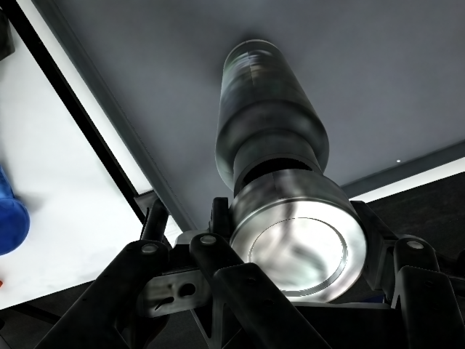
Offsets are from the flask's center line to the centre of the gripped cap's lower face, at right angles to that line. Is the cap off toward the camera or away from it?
toward
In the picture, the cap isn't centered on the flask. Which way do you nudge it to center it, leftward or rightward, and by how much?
Leftward, 0.9 mm
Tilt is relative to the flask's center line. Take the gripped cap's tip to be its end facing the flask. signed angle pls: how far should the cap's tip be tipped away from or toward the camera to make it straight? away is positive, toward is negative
-2°
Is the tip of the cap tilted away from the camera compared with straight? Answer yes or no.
yes
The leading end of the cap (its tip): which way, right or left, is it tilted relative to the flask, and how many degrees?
Left, 2°
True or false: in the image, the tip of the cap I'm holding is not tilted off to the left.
False
